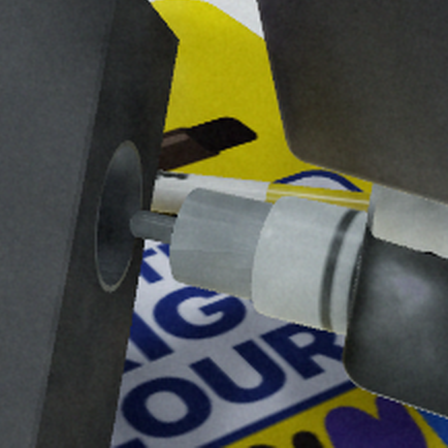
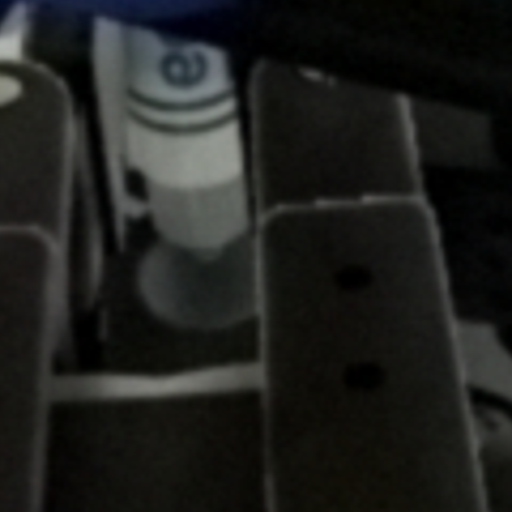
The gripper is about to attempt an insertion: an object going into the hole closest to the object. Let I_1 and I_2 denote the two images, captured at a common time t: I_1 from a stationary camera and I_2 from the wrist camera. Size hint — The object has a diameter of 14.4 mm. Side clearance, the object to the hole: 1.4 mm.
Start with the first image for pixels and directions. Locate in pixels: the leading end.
(130, 221)

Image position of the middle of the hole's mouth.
(119, 216)

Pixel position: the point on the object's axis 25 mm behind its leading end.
(324, 266)

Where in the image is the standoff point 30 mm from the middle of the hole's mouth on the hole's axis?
(362, 246)

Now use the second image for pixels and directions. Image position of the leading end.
(209, 256)

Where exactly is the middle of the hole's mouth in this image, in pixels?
(212, 268)

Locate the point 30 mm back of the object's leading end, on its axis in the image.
(185, 66)

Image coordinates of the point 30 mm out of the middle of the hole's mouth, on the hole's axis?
(149, 87)

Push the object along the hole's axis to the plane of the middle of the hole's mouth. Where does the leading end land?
(211, 263)

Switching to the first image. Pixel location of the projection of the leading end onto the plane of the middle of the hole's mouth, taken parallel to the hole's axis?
(120, 220)
